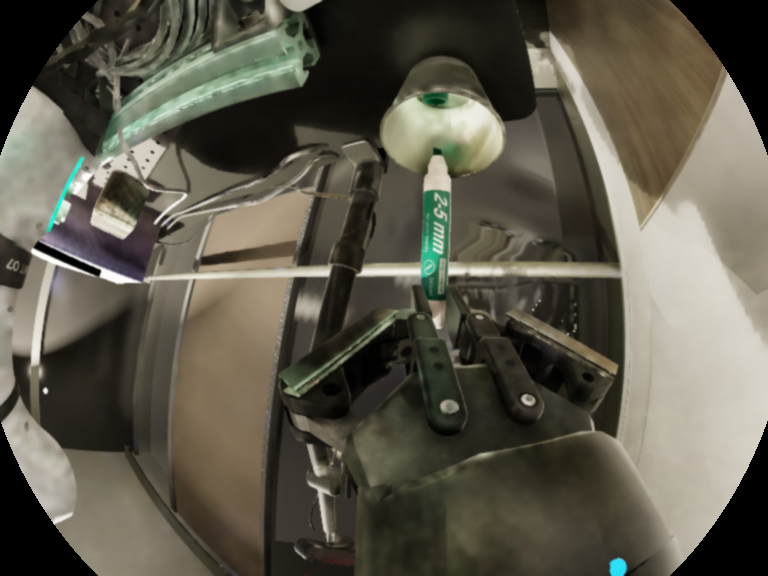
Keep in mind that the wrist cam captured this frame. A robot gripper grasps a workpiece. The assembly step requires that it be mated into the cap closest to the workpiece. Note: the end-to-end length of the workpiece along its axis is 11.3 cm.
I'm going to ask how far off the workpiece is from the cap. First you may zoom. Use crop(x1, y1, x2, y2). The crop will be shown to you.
crop(370, 70, 510, 210)
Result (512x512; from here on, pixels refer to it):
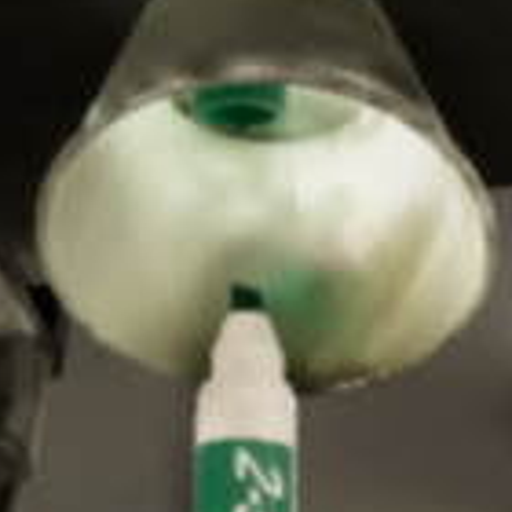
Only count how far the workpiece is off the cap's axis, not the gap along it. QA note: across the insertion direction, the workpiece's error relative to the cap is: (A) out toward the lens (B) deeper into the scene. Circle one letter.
B
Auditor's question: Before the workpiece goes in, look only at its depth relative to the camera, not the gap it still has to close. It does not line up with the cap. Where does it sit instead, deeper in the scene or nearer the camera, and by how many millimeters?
Deeper in the scene, 7.1 mm
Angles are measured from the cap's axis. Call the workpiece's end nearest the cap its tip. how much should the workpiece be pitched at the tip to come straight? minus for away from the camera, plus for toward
+13°
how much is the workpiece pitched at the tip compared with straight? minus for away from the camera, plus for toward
-13°
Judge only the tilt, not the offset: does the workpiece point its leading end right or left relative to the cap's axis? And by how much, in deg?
0°
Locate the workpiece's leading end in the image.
x=243, y=284
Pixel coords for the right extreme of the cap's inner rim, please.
x=277, y=116
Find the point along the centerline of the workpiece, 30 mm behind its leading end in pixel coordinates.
x=242, y=446
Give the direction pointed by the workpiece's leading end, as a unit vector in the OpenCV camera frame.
[0.04, -0.99, -0.10]
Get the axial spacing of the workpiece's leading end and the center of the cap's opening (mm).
29.7 mm
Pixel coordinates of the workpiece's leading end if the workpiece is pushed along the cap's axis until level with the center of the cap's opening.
x=240, y=128
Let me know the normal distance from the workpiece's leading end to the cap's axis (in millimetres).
7.1 mm
